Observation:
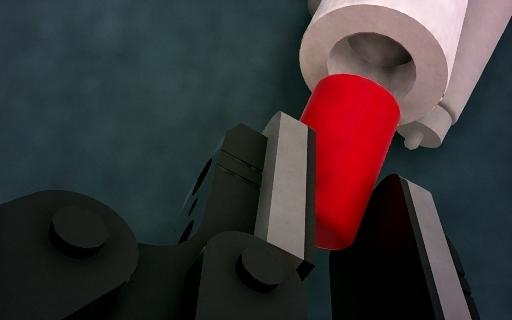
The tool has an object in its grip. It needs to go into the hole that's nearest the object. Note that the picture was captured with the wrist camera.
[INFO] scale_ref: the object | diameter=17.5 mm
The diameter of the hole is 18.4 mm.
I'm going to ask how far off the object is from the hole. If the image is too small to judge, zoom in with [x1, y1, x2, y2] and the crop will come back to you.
[220, 0, 500, 280]
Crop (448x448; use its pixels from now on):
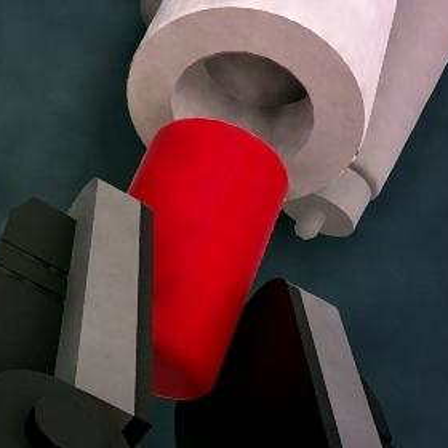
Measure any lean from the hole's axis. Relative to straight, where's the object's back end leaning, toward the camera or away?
It's leaning away from the camera.
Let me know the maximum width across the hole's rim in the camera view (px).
144 px
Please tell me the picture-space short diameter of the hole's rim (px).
114 px
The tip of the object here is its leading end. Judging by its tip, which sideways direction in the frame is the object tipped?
Right
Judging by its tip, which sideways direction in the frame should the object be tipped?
Left
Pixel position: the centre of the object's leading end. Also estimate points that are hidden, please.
[222, 158]
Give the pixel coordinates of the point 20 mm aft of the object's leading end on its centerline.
[164, 297]
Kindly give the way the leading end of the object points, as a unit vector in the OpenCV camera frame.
[0.40, -0.83, 0.39]
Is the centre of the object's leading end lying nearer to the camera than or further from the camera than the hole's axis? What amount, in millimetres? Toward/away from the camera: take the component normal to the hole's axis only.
0 mm
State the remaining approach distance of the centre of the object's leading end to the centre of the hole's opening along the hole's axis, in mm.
10 mm
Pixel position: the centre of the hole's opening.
[241, 112]
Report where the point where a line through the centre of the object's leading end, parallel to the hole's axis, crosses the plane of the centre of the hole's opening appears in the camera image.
[239, 111]
